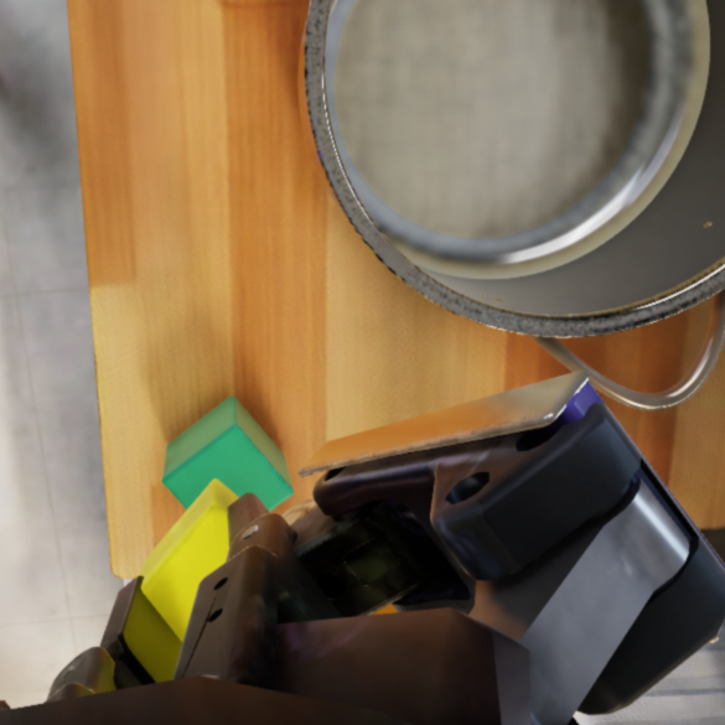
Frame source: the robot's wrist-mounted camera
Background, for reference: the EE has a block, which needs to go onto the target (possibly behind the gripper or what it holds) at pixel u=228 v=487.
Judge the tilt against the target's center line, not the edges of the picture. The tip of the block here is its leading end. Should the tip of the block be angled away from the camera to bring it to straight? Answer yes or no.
no
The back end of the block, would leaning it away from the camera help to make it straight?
Yes
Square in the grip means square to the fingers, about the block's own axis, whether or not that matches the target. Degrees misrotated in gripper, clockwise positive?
-12°
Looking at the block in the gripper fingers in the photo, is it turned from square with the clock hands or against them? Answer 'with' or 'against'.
against
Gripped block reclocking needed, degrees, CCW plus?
-12°
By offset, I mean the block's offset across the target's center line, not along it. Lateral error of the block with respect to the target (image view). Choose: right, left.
Left
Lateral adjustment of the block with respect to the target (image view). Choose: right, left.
Right
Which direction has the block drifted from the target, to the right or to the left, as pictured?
It has drifted to the left.
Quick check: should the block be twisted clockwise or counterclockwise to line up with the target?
clockwise
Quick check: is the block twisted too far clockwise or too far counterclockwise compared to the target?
counterclockwise
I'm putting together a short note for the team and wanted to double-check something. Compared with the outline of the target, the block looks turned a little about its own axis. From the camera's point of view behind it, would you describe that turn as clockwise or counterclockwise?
Counterclockwise
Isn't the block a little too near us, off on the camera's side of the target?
No
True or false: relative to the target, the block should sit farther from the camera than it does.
False
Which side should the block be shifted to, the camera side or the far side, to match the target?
The camera side, 3.8 mm.
